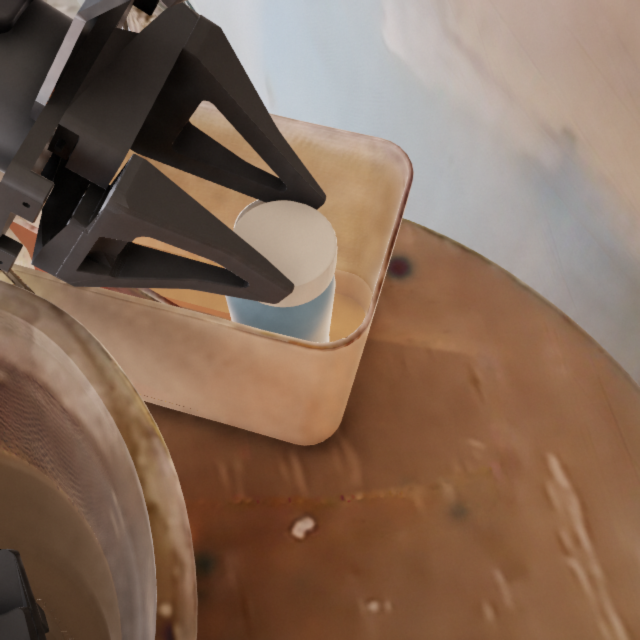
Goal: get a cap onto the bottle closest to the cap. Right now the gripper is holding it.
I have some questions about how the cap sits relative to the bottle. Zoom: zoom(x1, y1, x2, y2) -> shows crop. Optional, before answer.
zoom(130, 150, 370, 390)
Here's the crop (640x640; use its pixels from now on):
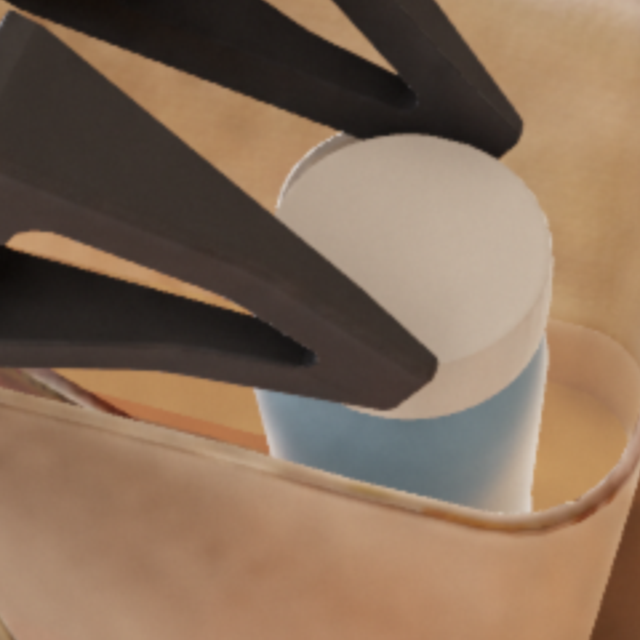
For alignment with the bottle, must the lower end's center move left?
yes
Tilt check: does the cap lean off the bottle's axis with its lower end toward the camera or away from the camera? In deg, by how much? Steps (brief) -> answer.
If it were straight, the cap would be seen about 35° from end-on
It's seen about 34° from end-on
Its tail end leans 35 - 34 = 1° toward the camera, so its lower end points away from the camera
=> away, 1 degree
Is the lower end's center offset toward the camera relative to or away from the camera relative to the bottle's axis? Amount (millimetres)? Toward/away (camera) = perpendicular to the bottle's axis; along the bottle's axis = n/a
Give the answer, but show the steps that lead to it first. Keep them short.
Lower end at (410, 300), bottle at (390, 210)
Gap along the axis ≈ 1.0 mm
Pushed straight on, it lands at (410, 304)
Its miss has a component of 94.7 px toward the camera
Scale that way ≈ 5.46 px/mm
Offset = 94.7 / 5.46 = 17.3 mm
=> toward, 17.3 mm
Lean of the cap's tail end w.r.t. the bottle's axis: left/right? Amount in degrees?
right, 1 degree
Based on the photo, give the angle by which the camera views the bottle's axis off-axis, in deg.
37 degrees
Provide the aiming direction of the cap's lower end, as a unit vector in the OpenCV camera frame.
[-0.02, 0.50, 0.87]
